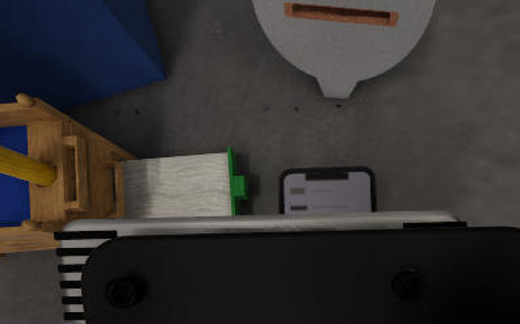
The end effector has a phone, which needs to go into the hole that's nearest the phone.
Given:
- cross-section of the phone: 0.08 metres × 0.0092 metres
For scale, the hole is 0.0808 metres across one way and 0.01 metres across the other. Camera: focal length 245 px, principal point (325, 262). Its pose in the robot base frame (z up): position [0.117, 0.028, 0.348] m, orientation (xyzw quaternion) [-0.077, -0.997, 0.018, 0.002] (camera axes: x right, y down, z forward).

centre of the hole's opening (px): (341, 14)
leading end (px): (326, 168)
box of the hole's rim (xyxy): [292, 4, 390, 24]
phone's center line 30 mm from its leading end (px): (327, 204)
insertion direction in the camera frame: [0.09, -1.00, 0.04]
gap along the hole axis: 127 mm
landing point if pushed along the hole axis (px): (340, 20)
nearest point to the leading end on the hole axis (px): (327, 165)

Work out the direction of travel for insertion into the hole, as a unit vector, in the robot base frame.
[-0.24, -0.97, 0.00]

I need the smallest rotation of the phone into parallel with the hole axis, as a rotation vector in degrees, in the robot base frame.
[-1, 0, -7]

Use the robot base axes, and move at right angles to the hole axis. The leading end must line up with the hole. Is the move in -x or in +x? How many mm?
0 mm

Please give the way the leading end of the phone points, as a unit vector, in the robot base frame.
[-0.13, -0.99, -0.02]

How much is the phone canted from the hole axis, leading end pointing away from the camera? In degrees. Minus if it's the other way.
1

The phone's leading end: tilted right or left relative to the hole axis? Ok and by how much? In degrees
left, 7°

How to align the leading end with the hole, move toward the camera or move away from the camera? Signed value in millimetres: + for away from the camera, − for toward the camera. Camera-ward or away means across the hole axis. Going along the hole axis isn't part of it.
-5

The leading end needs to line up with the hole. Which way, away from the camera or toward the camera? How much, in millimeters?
toward, 5 mm
